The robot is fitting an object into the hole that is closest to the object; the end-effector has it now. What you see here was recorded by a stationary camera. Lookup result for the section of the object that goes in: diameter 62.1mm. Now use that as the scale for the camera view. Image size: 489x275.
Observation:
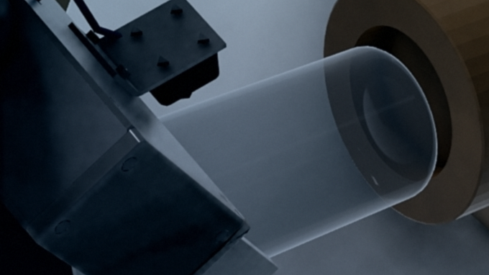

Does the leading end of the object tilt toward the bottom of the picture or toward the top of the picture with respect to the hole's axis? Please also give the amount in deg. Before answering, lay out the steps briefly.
Leading end at (392, 119)
50 mm back along its center line: (289, 158)
If it were straight, that would be at (288, 158)
The difference has a component of 0.8 px toward the bottom of the picture
At about 2.66 px/mm, that's 0.8 / 2.66 = 0.3 mm
Its tail end leans asin(0.3 / 50) = 0° that way
Final answer: 0°
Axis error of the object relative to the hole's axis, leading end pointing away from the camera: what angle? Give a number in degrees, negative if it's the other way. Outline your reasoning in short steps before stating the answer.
If it were straight, the object would be seen about 57° from end-on
It's seen about 56° from end-on
Its tail end leans 57 - 56 = 1° nearer to the camera, so its leading end points further from the camera
Final answer: 1
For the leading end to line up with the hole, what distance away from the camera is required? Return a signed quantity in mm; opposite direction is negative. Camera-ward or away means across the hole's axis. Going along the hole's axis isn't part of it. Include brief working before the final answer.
Leading end at (392, 119), hole at (399, 104)
Gap along the axis ≈ 1.3 mm
Pushed straight in, it lands at (394, 118)
Its miss has a component of 9.6 px further from the camera
Scale that way ≈ 1.43 px/mm
Offset = 9.6 / 1.43 = 6.7 mm
Final answer: -6.7
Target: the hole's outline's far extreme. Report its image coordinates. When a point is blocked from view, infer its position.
(358, 119)
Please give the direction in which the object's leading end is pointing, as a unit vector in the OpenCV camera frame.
[0.76, -0.31, 0.58]
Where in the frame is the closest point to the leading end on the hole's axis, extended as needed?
(397, 105)
